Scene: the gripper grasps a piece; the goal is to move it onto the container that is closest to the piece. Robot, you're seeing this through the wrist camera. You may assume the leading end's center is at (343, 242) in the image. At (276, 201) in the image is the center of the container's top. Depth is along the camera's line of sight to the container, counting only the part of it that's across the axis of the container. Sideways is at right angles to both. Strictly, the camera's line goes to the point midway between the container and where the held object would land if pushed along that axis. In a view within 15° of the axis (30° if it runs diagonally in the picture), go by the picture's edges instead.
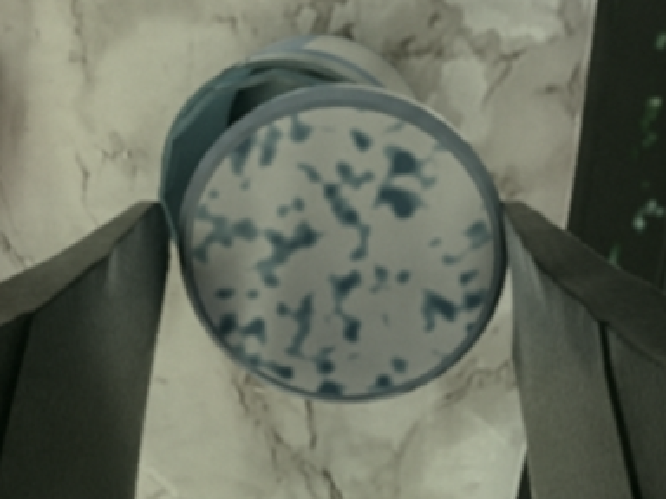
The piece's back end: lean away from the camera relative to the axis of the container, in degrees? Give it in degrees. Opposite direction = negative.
-7.3

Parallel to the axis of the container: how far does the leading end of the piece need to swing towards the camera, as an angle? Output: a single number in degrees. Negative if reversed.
+7.3

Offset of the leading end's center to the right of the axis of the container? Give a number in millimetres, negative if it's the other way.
+16.9

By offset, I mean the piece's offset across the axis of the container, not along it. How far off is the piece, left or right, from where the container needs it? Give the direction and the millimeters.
16.9 mm right

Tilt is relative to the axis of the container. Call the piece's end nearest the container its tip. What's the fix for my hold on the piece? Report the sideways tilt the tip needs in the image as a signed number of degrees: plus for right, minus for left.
2.2°

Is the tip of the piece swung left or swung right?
It's swung left.

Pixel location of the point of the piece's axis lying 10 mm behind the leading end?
(341, 258)

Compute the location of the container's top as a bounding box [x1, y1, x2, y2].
[158, 74, 405, 315]

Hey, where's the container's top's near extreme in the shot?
(334, 90)

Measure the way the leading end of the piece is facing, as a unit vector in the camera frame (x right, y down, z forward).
[-0.03, -0.14, 0.99]

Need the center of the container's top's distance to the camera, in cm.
17.3 cm

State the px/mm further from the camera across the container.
4.0

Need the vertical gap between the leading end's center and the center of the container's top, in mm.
17.2 mm

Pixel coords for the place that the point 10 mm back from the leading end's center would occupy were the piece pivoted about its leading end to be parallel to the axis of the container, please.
(336, 262)

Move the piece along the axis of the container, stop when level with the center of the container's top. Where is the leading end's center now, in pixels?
(354, 214)

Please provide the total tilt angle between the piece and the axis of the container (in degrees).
7.6°
